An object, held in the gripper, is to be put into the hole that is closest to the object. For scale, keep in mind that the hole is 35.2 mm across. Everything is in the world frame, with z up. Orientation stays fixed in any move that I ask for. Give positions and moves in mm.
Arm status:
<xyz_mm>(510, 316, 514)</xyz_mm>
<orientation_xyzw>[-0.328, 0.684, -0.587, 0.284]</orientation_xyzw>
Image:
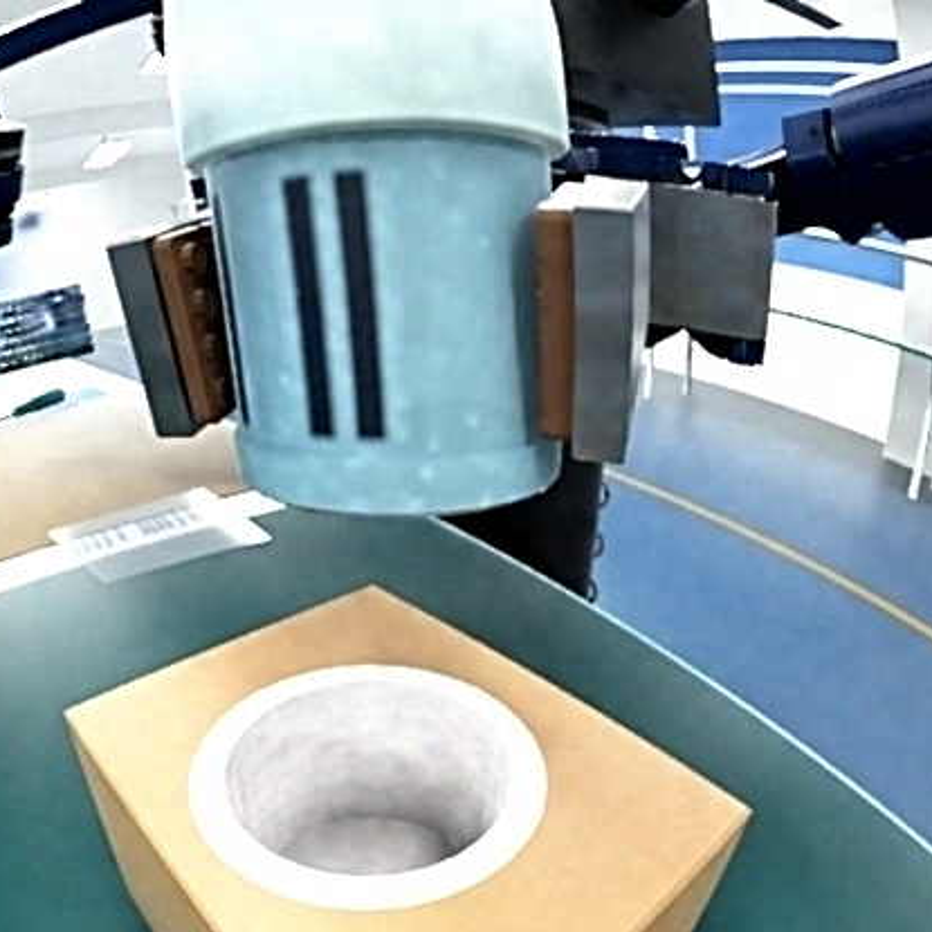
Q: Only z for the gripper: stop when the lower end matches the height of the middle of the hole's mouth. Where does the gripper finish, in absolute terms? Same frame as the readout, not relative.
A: (510, 316, 480)
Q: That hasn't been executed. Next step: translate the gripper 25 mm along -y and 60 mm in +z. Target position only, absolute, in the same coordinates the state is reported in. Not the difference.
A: (510, 291, 574)
